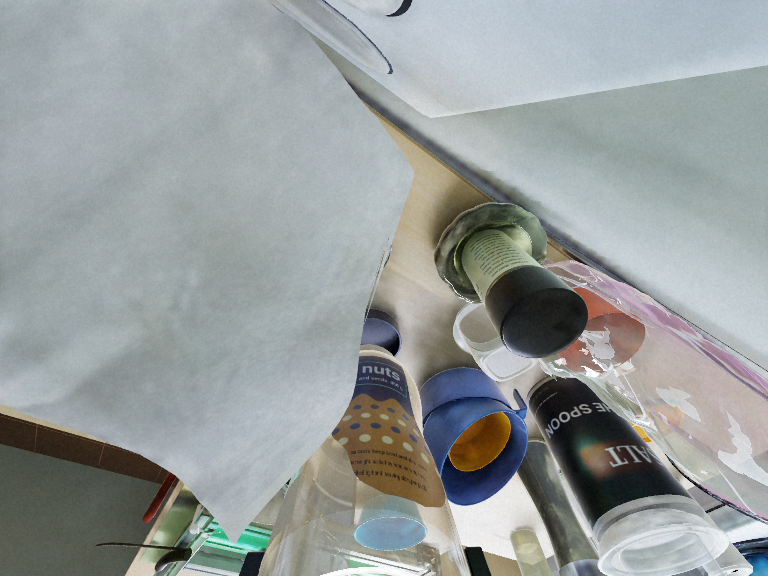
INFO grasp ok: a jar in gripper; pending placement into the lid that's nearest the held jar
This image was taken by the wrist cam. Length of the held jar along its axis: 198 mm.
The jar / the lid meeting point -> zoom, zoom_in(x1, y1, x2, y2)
zoom_in(210, 126, 660, 576)
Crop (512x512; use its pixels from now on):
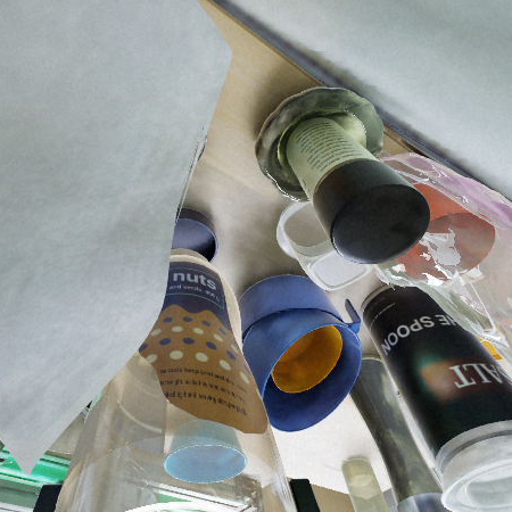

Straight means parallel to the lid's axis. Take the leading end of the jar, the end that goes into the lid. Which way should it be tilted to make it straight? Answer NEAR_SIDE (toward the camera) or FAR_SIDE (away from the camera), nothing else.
NEAR_SIDE

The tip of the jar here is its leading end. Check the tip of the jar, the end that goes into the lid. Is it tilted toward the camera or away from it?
Away from it

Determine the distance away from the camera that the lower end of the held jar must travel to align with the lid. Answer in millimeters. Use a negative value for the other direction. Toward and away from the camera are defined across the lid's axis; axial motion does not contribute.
-16

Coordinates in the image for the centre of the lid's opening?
(181,247)

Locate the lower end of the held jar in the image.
(180,282)

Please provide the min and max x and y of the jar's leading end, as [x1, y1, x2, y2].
[144, 248, 215, 314]

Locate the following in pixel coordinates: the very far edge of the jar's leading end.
(179,315)

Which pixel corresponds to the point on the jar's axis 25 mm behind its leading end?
(179,296)

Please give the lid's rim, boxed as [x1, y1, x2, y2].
[147, 219, 216, 273]

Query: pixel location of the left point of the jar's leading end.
(144,281)

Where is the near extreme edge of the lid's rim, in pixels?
(182,219)

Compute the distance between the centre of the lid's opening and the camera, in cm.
30.8 cm

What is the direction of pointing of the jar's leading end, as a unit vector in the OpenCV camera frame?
[-0.04, -0.15, 0.99]

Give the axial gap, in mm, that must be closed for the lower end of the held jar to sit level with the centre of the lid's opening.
27 mm

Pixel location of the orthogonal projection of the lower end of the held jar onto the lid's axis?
(181,268)

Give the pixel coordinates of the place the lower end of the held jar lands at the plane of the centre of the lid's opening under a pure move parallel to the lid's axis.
(180,260)
